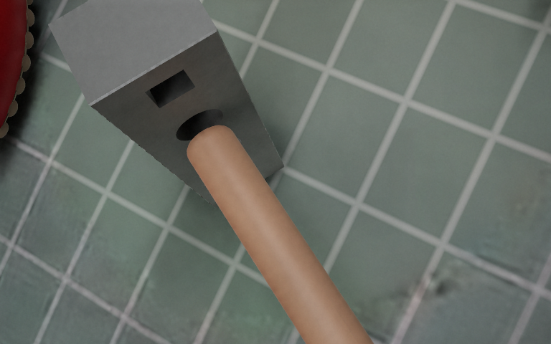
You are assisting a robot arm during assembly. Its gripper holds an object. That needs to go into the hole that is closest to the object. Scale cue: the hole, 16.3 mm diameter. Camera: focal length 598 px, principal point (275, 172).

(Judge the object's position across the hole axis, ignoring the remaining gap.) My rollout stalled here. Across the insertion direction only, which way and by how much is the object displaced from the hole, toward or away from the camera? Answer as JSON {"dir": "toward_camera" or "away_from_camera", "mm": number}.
{"dir": "toward_camera", "mm": 4.1}

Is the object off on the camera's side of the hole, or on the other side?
the camera's side

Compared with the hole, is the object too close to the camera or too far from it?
Too close

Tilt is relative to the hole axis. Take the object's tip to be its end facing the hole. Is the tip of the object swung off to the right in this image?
No.
